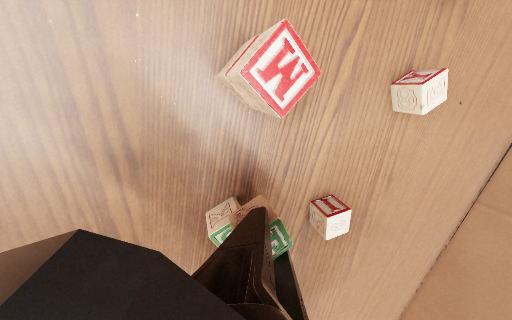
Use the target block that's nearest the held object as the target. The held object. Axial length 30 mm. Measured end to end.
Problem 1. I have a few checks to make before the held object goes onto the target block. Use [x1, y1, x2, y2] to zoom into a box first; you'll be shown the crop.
[180, 150, 340, 310]
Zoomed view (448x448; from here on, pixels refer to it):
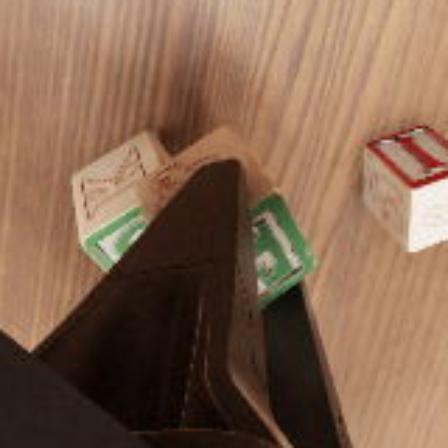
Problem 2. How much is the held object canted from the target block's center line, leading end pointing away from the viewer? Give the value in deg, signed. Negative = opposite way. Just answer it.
1
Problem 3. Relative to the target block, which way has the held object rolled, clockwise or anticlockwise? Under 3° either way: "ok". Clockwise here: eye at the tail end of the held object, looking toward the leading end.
ok
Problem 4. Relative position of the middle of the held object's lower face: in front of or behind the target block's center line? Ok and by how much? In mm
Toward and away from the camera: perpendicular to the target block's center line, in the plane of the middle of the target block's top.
in front, 13.3 mm
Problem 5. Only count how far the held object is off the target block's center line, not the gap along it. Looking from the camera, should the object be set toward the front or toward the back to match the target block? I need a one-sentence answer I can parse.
It should be set toward the back.
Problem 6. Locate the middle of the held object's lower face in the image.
x=202, y=188
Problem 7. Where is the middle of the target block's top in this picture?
x=151, y=244
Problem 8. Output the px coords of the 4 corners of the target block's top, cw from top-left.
x=76, y=243, x=173, y=182, x=217, y=246, x=131, y=302
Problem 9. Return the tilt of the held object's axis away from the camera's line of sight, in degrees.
42°
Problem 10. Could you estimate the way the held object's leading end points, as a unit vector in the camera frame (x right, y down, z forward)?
[-0.36, -0.33, 0.87]
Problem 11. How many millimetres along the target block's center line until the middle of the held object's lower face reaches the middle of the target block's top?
2.3 mm
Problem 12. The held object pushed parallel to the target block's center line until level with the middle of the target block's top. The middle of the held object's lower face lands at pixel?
x=200, y=183
